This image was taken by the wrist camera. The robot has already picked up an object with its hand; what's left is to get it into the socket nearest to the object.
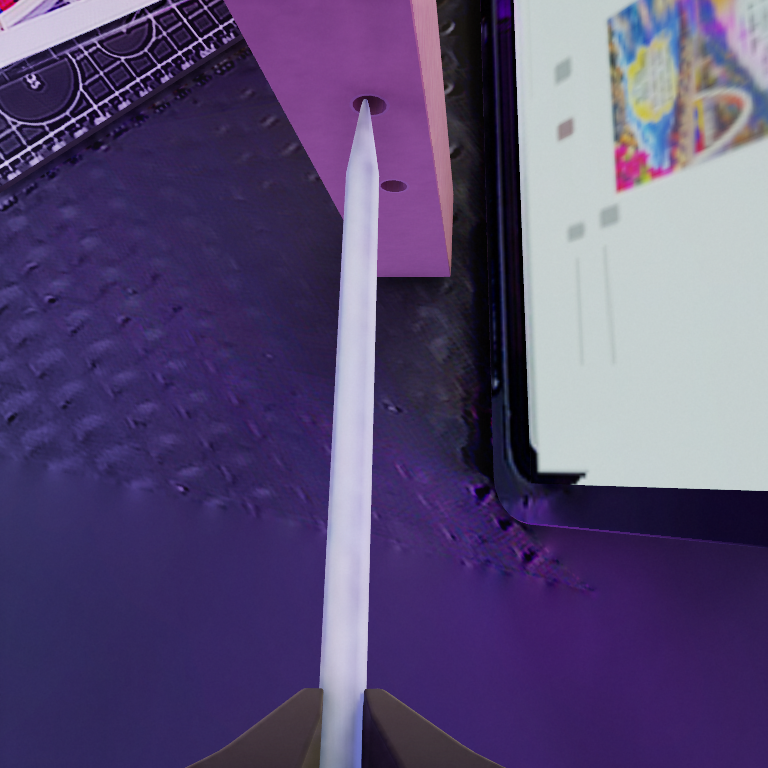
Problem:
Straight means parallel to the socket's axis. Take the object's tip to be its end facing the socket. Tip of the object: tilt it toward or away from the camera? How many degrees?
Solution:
Toward, 15°
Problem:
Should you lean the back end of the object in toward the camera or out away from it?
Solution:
away
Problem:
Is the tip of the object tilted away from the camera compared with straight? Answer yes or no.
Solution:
yes
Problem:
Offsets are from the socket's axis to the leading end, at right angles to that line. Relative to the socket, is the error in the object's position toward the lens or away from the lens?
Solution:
Toward the lens
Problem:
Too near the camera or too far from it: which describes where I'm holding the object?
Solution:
Too near the camera.
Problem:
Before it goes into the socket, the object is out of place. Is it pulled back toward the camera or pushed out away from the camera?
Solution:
Pulled back
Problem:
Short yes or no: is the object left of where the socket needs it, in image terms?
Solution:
Yes
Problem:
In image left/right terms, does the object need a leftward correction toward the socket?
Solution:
No
